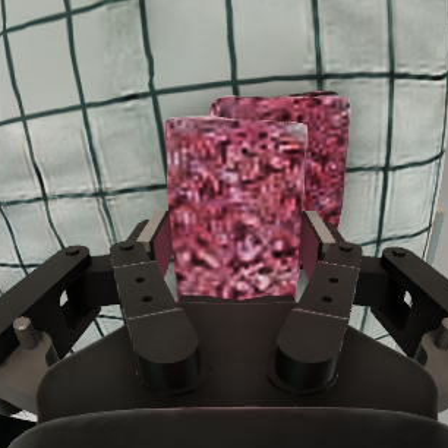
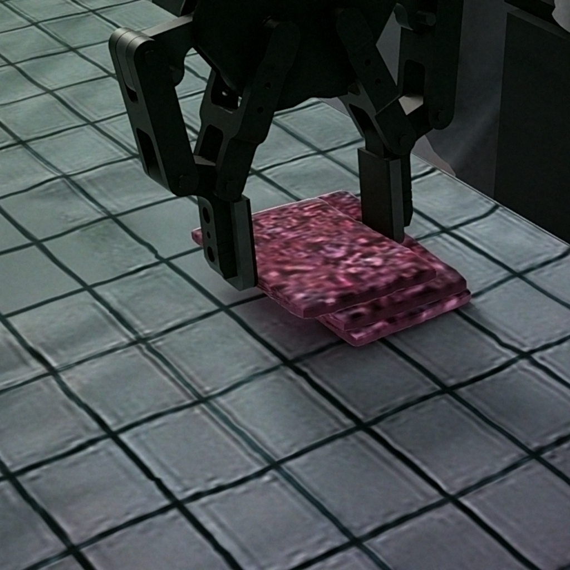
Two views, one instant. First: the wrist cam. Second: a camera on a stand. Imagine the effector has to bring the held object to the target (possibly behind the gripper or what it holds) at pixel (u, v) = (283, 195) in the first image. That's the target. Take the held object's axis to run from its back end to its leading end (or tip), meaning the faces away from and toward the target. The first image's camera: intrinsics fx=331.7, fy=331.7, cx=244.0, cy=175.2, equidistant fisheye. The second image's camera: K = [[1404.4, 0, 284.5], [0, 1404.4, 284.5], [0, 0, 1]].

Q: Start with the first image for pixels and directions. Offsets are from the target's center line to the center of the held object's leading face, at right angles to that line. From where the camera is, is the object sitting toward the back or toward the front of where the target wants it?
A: back
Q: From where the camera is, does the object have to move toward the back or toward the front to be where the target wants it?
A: front
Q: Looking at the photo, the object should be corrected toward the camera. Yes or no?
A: Yes
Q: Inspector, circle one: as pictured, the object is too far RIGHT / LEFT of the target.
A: Left
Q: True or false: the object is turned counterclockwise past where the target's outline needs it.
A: False
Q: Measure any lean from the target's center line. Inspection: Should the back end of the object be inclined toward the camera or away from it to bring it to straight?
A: The back end should be inclined 8° away from the camera.
